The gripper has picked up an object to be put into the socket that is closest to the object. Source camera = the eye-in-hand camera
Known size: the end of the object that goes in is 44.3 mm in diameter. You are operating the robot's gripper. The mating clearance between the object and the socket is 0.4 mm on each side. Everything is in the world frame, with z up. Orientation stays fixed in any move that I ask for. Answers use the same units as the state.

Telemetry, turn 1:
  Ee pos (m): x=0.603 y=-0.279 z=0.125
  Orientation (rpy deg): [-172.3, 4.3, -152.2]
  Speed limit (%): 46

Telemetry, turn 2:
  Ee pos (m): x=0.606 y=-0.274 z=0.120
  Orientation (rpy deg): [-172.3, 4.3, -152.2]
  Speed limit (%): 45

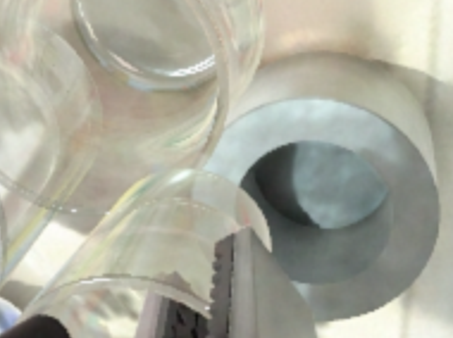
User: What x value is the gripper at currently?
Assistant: 0.606 m

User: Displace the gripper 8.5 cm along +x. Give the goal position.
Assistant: x=0.691 y=-0.274 z=0.120
